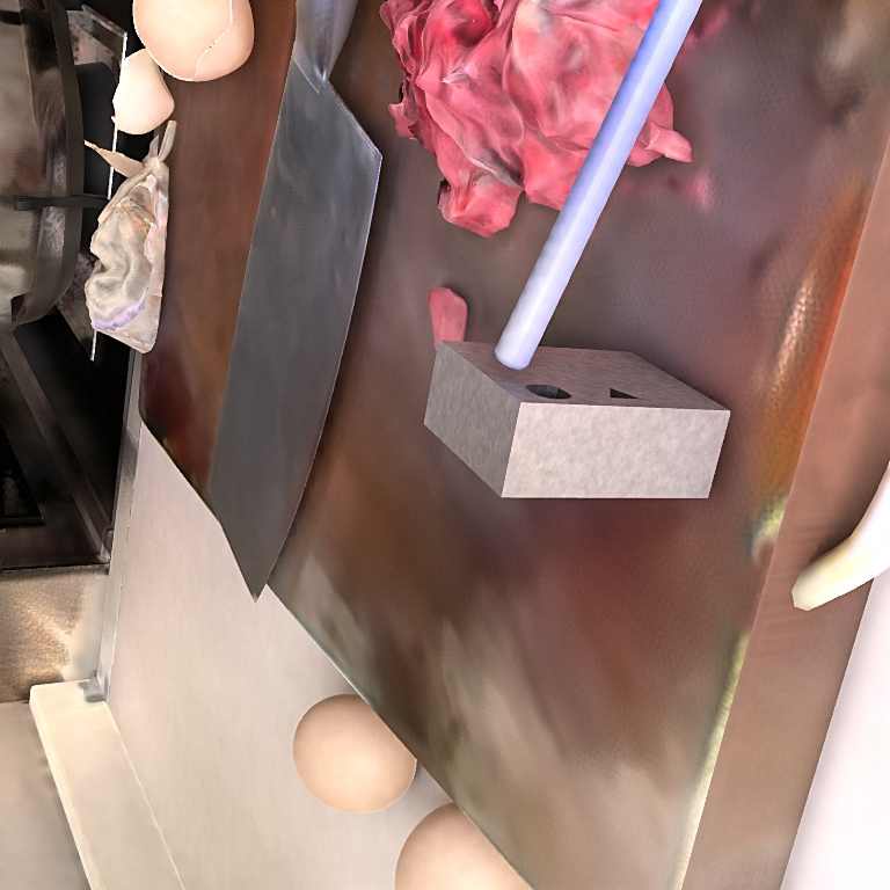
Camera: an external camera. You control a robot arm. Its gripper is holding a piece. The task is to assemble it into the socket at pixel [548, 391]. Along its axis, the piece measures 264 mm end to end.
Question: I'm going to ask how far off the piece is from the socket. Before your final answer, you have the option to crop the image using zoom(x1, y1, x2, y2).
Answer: zoom(400, 260, 610, 470)
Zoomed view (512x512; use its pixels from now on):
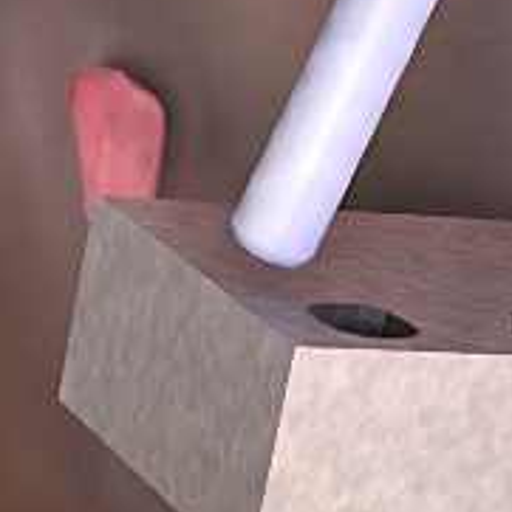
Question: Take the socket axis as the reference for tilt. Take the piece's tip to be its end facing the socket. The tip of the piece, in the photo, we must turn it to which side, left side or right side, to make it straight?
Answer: right
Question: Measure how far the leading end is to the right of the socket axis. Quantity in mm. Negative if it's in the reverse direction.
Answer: -9.1
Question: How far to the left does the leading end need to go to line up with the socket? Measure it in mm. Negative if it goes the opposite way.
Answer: -9.1
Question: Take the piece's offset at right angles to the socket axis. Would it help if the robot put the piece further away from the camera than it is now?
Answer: No
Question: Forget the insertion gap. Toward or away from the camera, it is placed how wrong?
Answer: Too far away from the camera
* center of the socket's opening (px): (363, 320)
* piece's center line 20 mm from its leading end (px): (367, 39)
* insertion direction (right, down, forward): [-0.17, 0.93, 0.33]
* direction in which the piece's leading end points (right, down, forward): [-0.40, 0.85, 0.34]
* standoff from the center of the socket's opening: 3.0 mm
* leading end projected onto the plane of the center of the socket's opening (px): (259, 285)
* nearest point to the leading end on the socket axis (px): (370, 286)
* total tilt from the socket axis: 14 degrees
